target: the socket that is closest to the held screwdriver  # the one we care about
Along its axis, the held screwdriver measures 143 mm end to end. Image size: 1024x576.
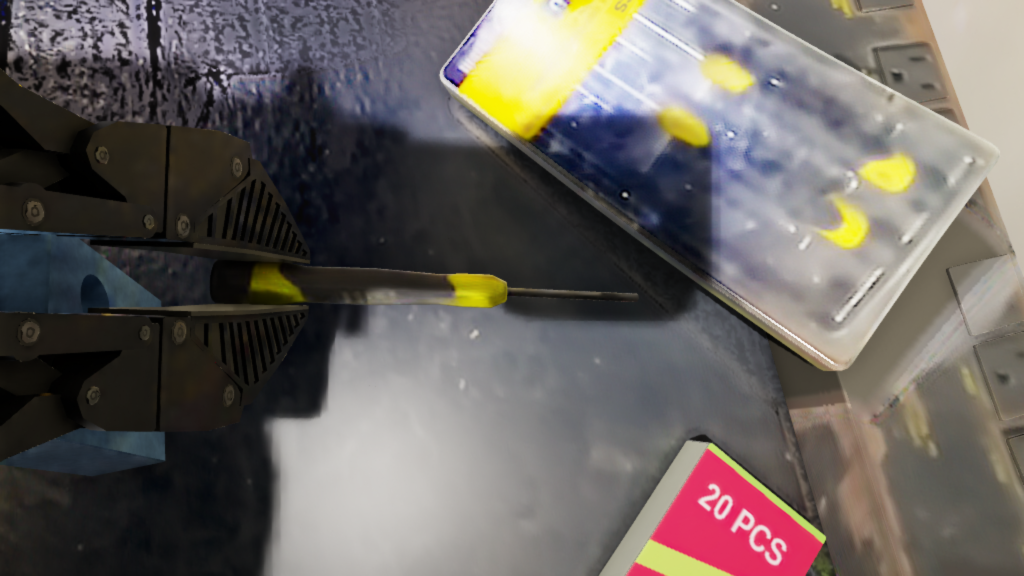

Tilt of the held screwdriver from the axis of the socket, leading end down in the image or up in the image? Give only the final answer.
up
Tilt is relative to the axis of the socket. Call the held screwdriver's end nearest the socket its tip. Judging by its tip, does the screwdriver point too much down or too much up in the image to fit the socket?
up
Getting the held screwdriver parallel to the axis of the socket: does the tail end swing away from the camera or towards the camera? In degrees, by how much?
away, 1.0°
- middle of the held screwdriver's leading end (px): [216, 281]
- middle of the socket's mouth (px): [95, 301]
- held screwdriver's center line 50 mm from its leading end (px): [373, 287]
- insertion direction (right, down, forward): [-0.97, 0.17, -0.16]
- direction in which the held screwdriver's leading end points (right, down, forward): [-0.99, -0.04, -0.16]
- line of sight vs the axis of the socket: 65.3°
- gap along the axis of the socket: 36 mm
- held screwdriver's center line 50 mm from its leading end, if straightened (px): [371, 256]
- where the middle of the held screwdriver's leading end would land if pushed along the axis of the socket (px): [94, 300]
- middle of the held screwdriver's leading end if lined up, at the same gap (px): [216, 282]
